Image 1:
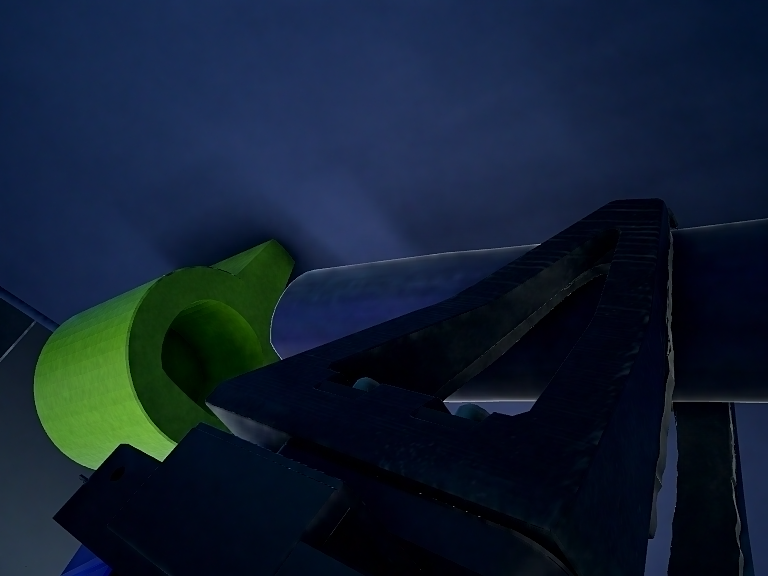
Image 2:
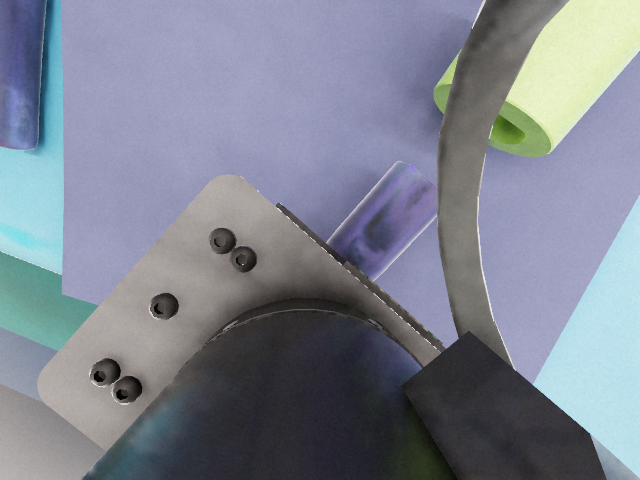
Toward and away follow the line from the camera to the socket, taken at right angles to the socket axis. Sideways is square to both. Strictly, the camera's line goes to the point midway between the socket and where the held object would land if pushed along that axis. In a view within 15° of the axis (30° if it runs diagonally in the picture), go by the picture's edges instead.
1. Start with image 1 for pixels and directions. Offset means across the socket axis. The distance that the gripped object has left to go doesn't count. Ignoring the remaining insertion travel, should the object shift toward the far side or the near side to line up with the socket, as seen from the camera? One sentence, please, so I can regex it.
It should shift toward the near side.

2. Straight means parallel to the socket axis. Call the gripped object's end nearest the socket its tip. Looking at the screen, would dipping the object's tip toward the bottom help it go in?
Yes

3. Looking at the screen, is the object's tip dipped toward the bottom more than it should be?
No
